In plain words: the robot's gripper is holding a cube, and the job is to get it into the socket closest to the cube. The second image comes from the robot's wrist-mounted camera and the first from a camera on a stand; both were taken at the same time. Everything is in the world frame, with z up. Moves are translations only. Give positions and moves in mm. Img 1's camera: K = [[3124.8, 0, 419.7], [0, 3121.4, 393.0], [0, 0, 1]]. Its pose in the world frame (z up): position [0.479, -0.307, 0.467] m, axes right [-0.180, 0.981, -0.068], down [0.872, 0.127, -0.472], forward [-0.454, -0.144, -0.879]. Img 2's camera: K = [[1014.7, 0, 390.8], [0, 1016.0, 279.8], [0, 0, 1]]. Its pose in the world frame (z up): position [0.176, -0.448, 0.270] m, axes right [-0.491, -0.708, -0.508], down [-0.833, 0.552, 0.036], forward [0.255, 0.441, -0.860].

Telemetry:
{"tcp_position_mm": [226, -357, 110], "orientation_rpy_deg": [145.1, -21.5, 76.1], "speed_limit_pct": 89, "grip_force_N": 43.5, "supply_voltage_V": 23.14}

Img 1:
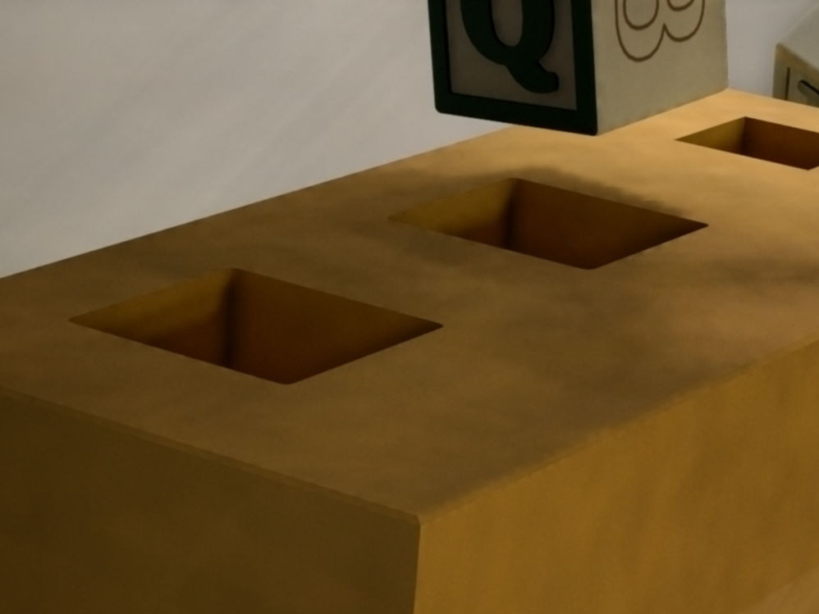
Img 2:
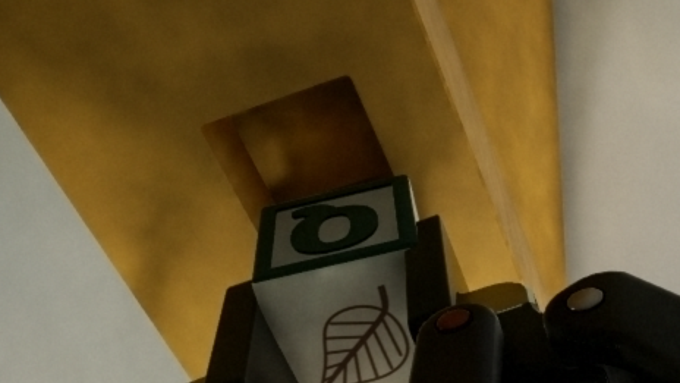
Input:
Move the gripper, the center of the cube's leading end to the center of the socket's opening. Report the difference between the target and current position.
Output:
[21, -1, 1]
